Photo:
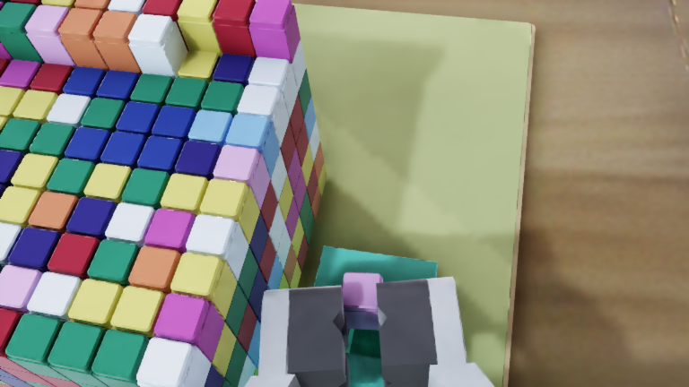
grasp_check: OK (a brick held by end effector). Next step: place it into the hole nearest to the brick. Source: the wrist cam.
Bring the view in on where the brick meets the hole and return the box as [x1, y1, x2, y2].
[290, 247, 430, 387]
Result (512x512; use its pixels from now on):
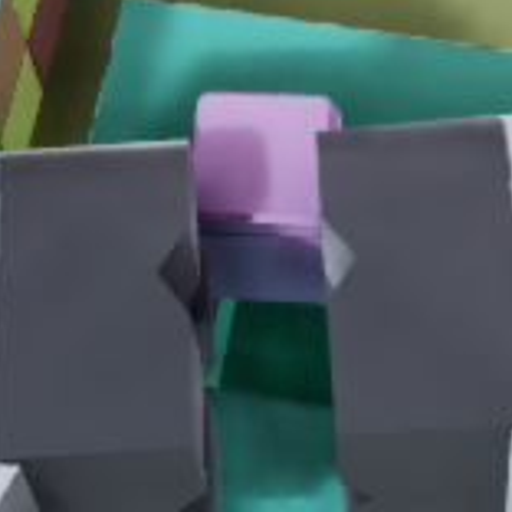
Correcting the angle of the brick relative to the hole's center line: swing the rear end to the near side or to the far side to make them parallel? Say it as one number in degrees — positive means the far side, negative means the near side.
-1
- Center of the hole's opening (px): (285, 329)
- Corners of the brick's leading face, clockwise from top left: (212, 171), (345, 177), (337, 305), (200, 298)
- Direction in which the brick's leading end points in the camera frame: [0.08, 0.54, 0.84]
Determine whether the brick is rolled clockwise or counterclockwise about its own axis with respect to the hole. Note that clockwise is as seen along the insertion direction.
Counterclockwise
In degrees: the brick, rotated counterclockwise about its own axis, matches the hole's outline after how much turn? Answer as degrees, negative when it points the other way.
-7
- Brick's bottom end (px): (273, 237)
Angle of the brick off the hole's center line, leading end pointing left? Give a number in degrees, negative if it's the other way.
0
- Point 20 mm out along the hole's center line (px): (265, 198)
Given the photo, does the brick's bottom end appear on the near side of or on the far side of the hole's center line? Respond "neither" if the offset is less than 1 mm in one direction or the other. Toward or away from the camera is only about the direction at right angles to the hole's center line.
Far side
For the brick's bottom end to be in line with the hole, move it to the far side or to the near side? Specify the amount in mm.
3.0 mm to the near side
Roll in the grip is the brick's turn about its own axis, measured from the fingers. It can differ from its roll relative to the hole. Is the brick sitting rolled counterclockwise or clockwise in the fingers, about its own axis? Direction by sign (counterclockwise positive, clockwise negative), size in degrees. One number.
-7
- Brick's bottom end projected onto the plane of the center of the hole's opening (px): (280, 281)
